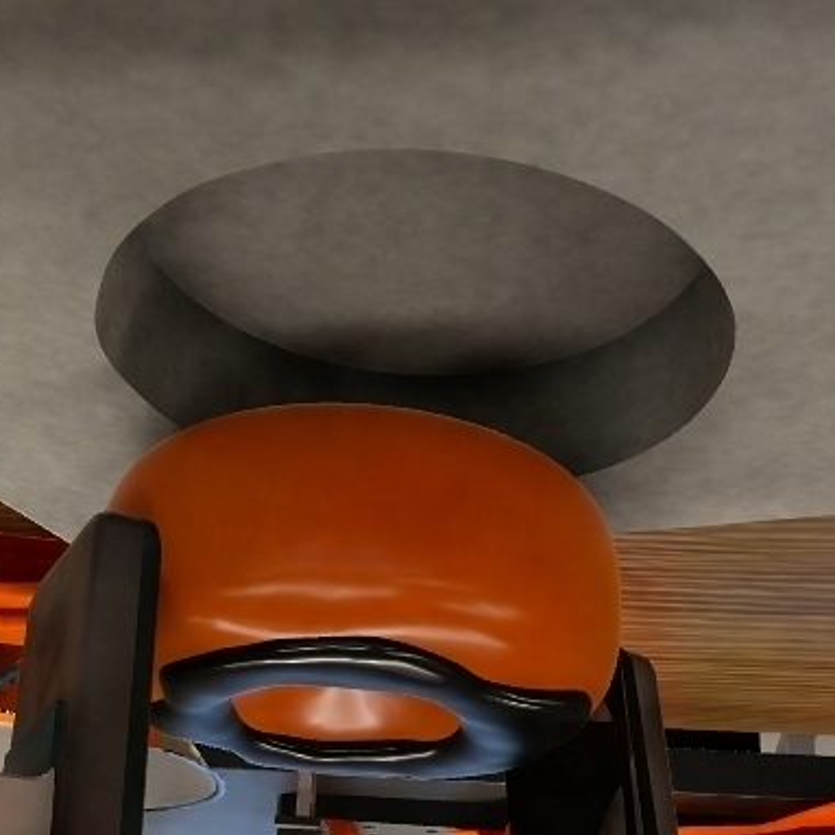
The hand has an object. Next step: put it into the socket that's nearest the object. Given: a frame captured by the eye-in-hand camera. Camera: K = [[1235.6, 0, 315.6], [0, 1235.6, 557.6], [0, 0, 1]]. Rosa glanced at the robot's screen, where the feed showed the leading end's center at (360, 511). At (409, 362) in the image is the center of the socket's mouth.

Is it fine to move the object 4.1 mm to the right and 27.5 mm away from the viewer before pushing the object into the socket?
No. That move goes the wrong way. Move the object 4.1 mm to the right and 27.5 mm toward the viewer. Then push it straight in.
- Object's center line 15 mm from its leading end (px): (351, 631)
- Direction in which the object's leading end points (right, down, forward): [0.08, -0.92, 0.38]
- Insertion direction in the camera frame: [0.09, -0.93, 0.35]
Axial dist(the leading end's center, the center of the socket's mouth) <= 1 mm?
No
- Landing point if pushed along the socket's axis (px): (363, 475)
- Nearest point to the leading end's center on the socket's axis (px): (406, 404)
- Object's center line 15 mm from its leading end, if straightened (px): (350, 632)
